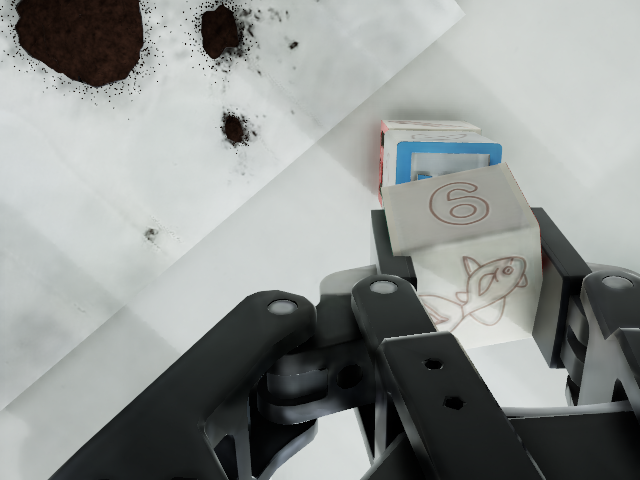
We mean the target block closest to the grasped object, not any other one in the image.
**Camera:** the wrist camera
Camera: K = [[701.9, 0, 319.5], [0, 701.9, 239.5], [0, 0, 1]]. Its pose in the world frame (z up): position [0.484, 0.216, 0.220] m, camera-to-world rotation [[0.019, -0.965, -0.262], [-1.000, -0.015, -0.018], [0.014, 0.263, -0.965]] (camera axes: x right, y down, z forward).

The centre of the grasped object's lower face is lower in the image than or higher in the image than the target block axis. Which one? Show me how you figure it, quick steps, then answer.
Leading end at [449, 225], target block at [447, 193]
Gap along the axis ≈ 26.5 mm
Pushed straight on, it lands at [431, 203]
Its miss has a component of 9.4 px toward the bottom of the picture
Scale that way ≈ 3.44 px/mm
Offset = 9.4 / 3.44 = 2.7 mm
=> Lower
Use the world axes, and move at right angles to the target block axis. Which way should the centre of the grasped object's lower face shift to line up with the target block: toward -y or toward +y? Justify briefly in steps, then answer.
Move to the right ≈ 4.3 mm, along [0.02, -1.00, 0.00]
Move toward the bottom of the picture ≈ -2.7 mm, along [-1.00, -0.02, 0.00]
y: 4.3 × -1.0 + -2.7 × -0.02 = -4.2 mm
=> -y
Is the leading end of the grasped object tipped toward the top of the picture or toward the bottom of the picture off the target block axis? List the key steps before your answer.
Leading end at [449, 225]
20 mm back along its center line: [464, 271]
If it were straight, that would be at [466, 247]
The difference has a component of 24.9 px toward the bottom of the picture
At about 4.3 px/mm, that's 24.9 / 4.3 = 5.8 mm
Its tail end leans asin(5.8 / 20) = 17° that way, so its leading end points toward the top of the picture
=> Up
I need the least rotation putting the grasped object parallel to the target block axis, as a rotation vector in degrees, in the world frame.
[-1, 17, 0]
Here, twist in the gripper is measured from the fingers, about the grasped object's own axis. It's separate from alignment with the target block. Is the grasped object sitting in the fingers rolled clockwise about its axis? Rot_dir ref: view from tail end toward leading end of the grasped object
No
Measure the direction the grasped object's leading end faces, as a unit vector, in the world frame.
[0.29, 0.01, -0.96]
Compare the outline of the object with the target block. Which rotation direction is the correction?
Clockwise
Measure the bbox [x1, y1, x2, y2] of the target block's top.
[392, 141, 504, 244]
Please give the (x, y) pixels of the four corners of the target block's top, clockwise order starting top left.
[396, 141], [504, 142], [495, 244], [392, 242]
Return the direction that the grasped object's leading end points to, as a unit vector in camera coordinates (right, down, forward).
[-0.02, -0.53, 0.85]
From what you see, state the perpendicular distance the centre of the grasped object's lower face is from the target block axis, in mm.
5.1 mm
